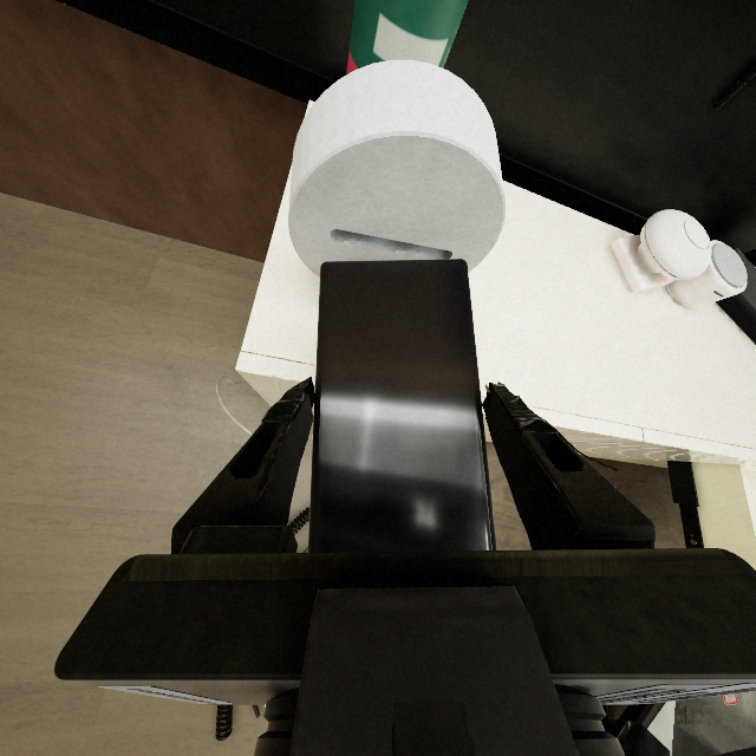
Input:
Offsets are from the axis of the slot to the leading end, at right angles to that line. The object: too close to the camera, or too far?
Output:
Too close
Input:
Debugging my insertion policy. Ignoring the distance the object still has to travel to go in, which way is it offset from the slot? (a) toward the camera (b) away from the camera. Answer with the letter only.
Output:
a
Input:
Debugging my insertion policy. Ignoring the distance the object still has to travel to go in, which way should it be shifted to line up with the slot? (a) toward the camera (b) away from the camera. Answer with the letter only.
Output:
b
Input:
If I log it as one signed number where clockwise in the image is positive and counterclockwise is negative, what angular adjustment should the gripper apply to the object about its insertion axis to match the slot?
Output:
16°
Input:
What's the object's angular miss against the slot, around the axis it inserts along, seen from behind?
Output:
16 degrees counterclockwise
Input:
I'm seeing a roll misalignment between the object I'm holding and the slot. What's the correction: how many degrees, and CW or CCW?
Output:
16° CW
